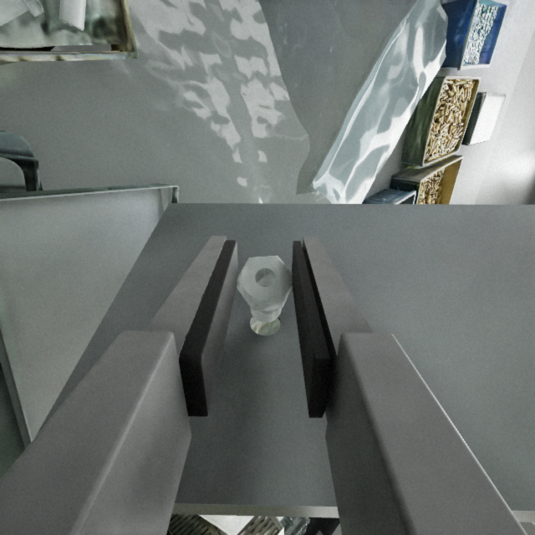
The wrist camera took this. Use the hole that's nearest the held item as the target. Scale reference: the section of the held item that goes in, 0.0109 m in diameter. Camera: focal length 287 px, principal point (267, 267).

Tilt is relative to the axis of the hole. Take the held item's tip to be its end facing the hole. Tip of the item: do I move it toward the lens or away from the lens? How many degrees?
Toward the lens, 21°
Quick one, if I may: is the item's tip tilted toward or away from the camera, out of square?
Away
